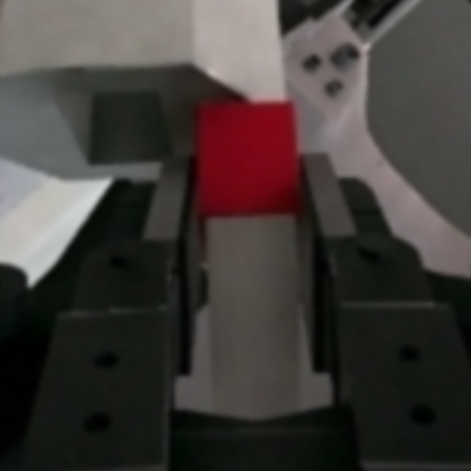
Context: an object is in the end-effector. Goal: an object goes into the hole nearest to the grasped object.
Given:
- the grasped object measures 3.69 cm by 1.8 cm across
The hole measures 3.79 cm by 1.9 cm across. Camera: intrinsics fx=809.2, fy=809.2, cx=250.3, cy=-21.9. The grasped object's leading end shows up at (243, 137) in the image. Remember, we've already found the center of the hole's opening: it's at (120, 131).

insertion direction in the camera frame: [-0.06, -0.85, 0.53]
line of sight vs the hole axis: 68.5°
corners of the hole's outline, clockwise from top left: (51, 95), (158, 89), (176, 161), (88, 166)
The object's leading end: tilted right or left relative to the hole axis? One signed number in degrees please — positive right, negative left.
0.9
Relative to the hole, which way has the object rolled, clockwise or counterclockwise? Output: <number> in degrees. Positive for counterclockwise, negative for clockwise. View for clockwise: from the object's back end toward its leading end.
-2.2
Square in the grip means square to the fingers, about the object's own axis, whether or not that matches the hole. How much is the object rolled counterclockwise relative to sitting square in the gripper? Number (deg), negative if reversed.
-1.4
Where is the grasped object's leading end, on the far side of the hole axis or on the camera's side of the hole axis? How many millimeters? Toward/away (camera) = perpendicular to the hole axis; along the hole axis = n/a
far side, 1.7 mm
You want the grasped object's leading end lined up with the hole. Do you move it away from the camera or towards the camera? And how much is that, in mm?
towards, 1.7 mm
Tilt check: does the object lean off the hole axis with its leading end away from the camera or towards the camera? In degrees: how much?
0.0°
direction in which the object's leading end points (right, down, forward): [-0.04, -0.85, 0.53]
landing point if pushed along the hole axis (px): (242, 131)
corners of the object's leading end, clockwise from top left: (196, 102), (294, 99), (281, 166), (200, 169)
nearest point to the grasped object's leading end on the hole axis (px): (119, 138)
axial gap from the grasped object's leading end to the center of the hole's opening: 1.4 mm
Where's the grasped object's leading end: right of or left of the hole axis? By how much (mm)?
right, 24.6 mm
